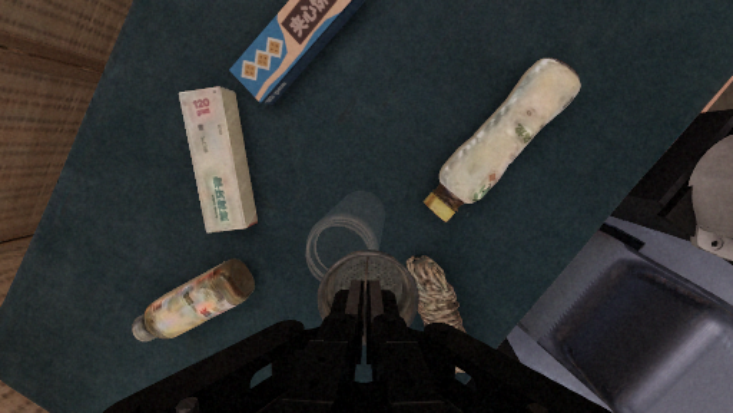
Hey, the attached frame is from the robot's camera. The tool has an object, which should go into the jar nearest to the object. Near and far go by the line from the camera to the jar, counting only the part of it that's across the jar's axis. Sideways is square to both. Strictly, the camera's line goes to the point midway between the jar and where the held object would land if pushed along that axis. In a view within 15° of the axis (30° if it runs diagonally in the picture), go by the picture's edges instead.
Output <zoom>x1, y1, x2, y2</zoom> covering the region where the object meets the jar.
<zoom>200, 120, 480, 400</zoom>
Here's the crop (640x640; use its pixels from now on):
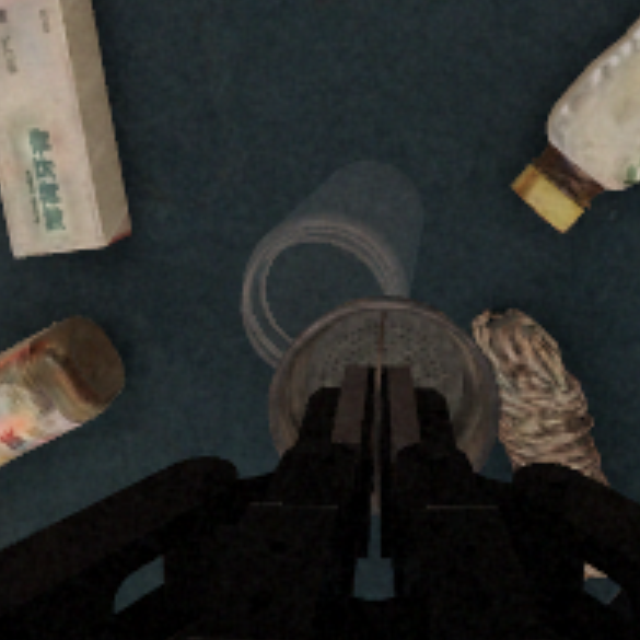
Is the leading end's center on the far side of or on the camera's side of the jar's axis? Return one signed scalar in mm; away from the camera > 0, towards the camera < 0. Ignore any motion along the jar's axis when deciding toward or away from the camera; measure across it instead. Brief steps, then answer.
Leading end at (384, 382), jar at (315, 311)
Gap along the axis ≈ 97.7 mm
Pushed straight in, it lands at (407, 271)
Its miss has a component of 70.8 px towards the camera
Scale that way ≈ 2.57 px/mm
Offset = 70.8 / 2.57 = 27.5 mm
Answer: -27.5
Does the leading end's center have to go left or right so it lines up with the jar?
Left
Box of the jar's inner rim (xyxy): [247, 242, 386, 377]
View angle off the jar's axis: 21°
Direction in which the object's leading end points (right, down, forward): [0.00, -0.20, 0.98]
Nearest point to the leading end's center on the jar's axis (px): (245, 438)
